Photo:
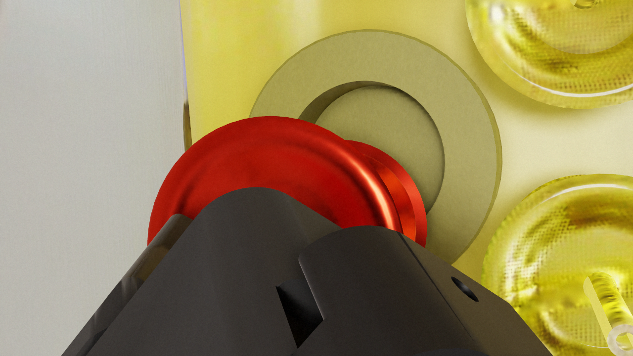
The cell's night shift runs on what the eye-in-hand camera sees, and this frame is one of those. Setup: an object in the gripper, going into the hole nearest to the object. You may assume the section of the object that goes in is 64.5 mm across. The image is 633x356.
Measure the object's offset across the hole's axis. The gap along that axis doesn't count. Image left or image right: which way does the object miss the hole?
Image left

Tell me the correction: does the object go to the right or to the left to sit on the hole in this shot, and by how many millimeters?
To the right, 1.8 millimeters

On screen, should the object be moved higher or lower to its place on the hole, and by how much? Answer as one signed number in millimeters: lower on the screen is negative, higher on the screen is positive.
+22.7 mm

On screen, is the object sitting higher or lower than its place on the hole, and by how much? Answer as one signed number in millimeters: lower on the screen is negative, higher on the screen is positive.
-22.7 mm

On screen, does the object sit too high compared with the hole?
No
